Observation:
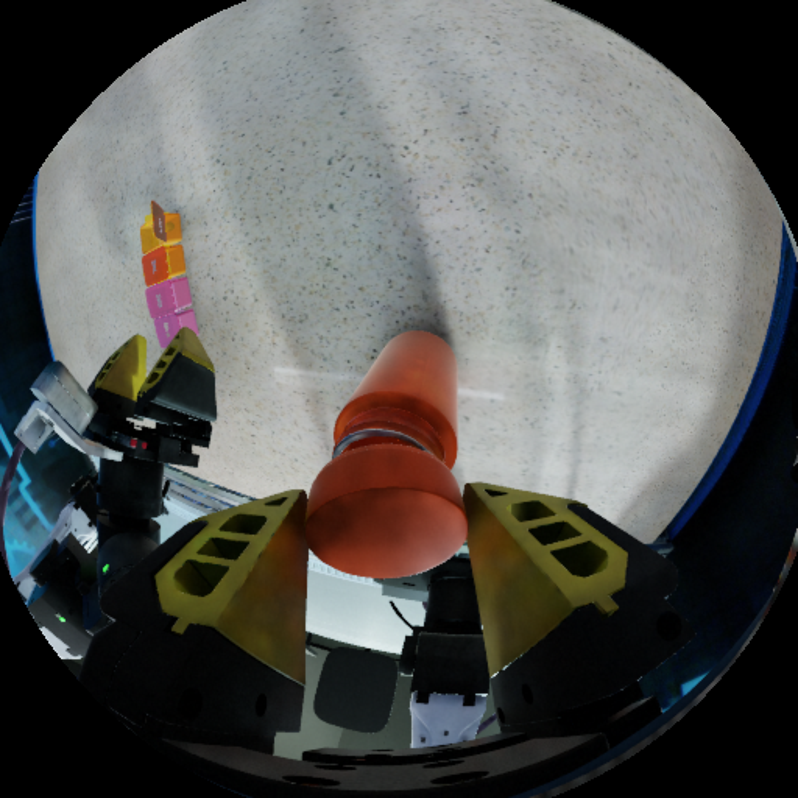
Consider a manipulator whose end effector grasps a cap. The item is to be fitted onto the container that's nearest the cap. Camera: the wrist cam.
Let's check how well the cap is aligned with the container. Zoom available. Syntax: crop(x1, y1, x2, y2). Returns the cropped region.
crop(200, 340, 450, 590)
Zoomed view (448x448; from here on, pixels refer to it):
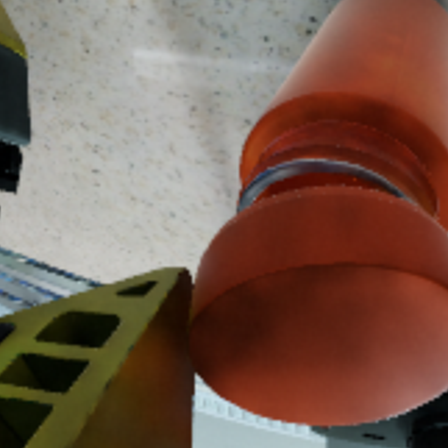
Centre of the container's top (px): (330, 245)
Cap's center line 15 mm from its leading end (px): (334, 348)
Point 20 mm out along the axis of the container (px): (306, 321)
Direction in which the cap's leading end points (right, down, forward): [-0.08, -0.48, 0.88]
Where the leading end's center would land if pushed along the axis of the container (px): (339, 254)
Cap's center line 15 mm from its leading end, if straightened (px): (312, 347)
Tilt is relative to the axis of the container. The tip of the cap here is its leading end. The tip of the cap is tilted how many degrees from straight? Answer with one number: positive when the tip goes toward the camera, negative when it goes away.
-4°
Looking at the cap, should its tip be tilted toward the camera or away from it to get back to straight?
toward
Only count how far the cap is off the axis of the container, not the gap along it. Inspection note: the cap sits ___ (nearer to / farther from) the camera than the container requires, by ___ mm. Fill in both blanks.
Farther from, 1.8 mm
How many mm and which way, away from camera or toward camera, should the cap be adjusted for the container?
1.8 mm toward the camera.
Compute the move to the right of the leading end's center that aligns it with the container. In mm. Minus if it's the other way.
-2.4
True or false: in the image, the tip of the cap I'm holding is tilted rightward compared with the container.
False
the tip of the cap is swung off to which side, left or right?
left
